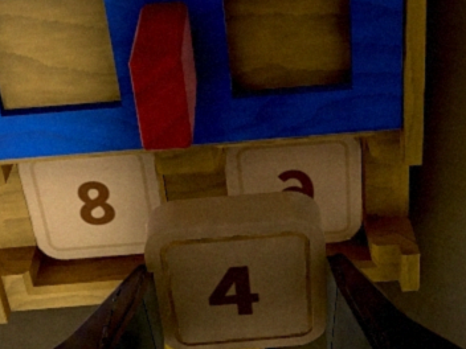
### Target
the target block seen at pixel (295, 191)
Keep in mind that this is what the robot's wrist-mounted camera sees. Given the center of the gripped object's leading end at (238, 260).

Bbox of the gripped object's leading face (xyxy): [141, 186, 324, 326]
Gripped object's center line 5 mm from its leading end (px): (239, 280)
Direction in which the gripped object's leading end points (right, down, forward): [-0.06, -0.63, 0.78]
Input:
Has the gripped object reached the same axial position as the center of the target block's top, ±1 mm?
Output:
No
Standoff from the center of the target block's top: 38.9 mm
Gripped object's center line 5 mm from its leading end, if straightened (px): (238, 278)
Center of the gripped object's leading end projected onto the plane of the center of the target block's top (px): (236, 149)
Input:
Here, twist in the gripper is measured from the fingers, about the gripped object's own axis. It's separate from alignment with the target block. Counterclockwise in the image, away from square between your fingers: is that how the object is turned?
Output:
Yes
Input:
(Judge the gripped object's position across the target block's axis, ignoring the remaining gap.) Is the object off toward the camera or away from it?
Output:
toward
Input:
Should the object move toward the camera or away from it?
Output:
away
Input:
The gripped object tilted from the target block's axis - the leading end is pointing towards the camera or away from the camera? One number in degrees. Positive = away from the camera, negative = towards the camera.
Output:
-6
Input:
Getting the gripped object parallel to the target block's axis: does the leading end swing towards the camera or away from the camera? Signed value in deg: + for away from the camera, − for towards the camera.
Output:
6
